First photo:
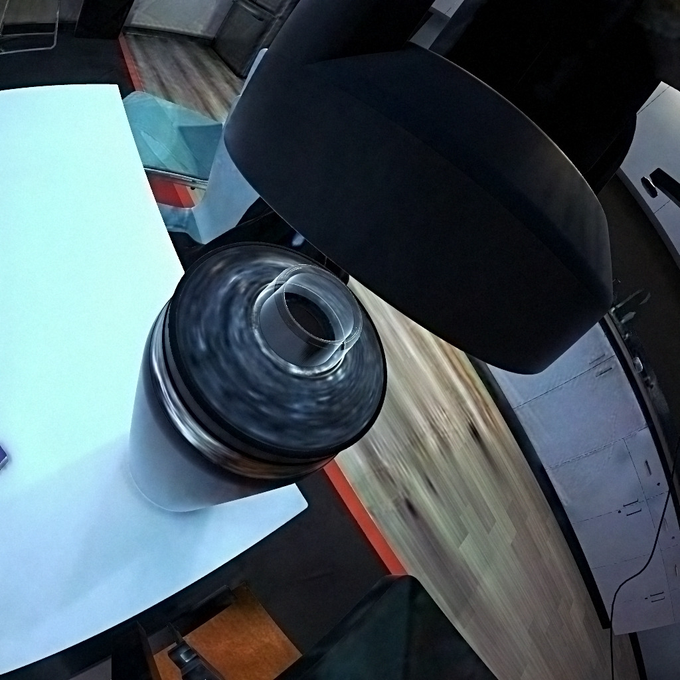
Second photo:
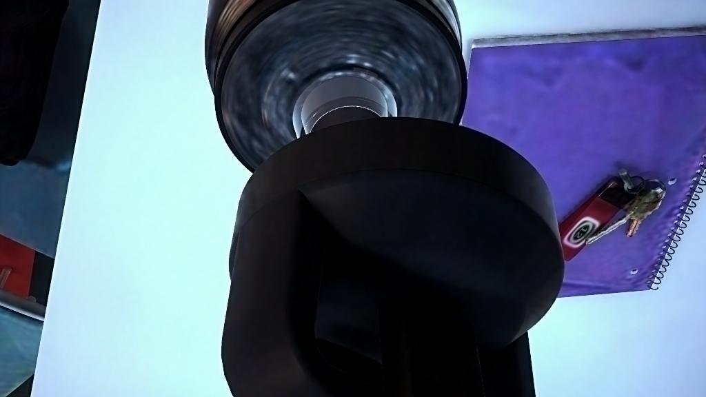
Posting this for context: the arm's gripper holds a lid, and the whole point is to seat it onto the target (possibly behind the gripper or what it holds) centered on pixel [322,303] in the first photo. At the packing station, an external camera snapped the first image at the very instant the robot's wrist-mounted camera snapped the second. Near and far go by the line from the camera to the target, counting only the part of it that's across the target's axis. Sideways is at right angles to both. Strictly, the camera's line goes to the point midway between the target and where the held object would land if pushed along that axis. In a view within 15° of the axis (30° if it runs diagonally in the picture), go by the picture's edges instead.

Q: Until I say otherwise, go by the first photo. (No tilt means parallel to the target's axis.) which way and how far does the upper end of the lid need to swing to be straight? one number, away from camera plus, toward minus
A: -8°
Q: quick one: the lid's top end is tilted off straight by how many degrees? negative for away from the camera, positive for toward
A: -8°
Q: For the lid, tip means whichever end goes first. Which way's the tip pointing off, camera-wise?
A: Toward the camera.
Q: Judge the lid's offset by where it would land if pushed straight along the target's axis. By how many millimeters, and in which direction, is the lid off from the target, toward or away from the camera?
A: 6.9 mm toward the camera
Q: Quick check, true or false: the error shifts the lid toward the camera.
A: True
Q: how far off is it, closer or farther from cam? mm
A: closer, 6.9 mm
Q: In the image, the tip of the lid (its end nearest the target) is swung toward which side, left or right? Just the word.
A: right
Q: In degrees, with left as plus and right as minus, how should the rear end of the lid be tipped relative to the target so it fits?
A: -7°
